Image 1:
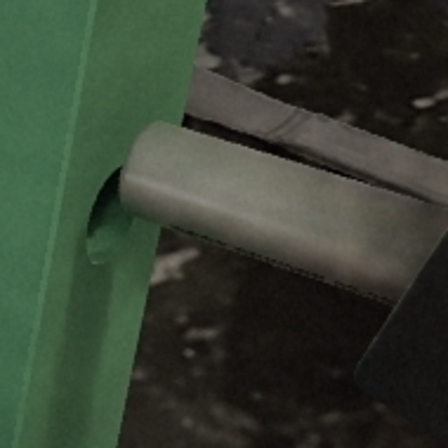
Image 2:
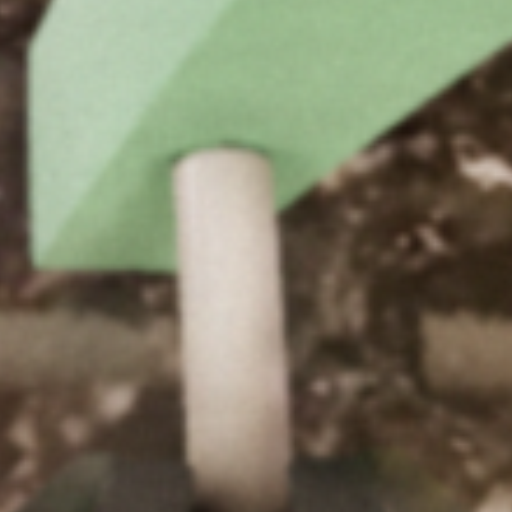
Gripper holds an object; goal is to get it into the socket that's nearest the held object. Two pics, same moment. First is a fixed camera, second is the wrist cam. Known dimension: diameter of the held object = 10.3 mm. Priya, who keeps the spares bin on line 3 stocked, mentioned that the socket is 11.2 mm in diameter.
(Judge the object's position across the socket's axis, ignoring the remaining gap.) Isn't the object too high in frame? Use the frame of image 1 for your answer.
Yes
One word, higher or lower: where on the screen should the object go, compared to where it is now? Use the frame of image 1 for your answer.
lower
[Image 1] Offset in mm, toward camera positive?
4.8 mm
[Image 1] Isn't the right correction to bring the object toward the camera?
No
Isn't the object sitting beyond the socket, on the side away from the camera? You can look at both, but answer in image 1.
No
